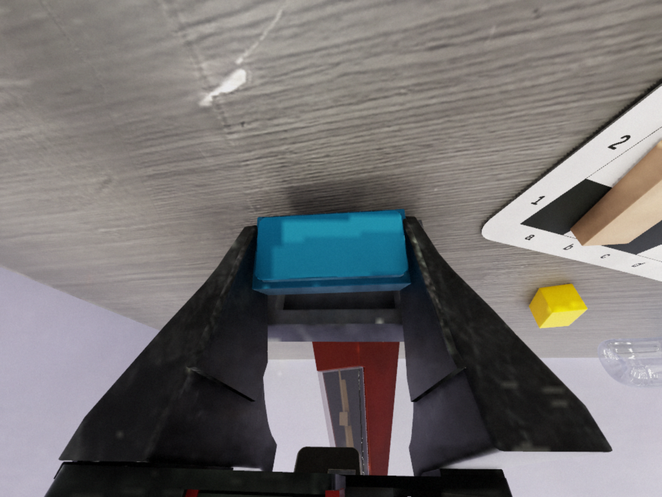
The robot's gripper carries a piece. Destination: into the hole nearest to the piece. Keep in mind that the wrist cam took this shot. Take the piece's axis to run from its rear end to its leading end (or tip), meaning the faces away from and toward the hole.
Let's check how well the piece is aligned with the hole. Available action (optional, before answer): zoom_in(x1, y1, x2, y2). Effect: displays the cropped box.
zoom_in(240, 190, 490, 440)
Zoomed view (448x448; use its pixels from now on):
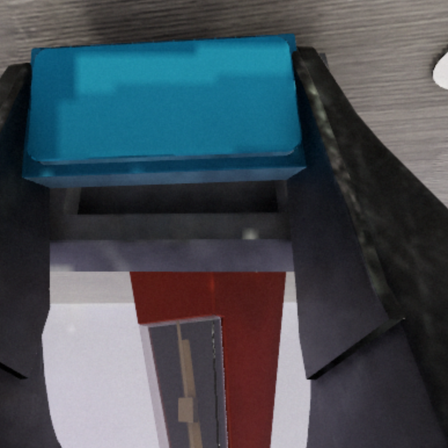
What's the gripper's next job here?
Swing the piece's rear end 17° away from the viewer, pivoting on its leading end. Then guide it straight in.
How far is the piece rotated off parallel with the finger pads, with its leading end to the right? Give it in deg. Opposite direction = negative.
-1
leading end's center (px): (167, 125)
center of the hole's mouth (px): (173, 161)
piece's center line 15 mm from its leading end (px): (163, 108)
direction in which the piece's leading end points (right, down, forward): [0.07, 0.31, 0.95]
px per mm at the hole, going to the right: 3.2
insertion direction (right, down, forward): [0.09, 0.58, 0.81]
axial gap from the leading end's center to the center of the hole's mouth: 21.5 mm
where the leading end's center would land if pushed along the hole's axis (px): (173, 162)
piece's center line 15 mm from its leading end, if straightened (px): (162, 92)
